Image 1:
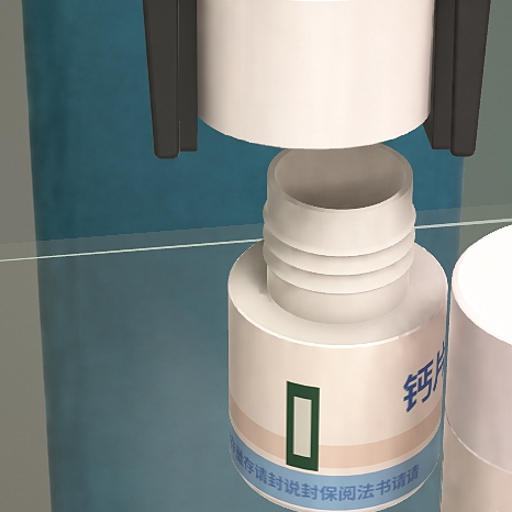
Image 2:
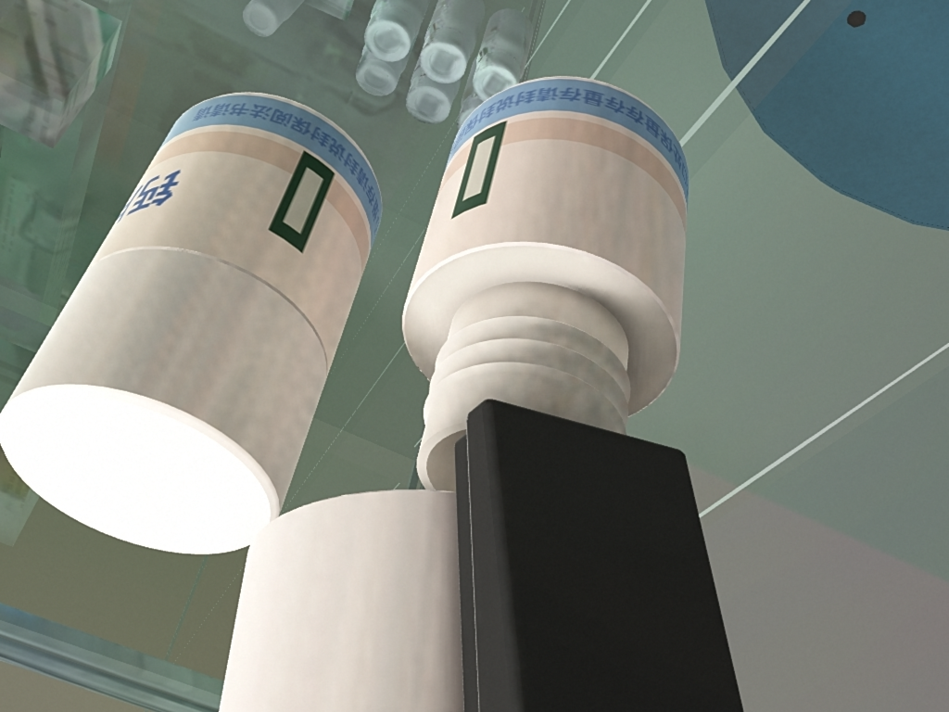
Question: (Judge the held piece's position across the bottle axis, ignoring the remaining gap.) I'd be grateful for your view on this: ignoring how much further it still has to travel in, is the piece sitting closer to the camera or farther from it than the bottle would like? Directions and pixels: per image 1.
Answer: closer
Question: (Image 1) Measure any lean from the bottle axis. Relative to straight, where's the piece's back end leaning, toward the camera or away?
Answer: It's leaning away from the camera.
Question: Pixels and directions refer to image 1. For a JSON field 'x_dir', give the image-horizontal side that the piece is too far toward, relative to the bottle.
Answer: left
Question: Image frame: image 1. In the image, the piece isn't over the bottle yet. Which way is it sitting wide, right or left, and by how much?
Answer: Left, 5.1 mm
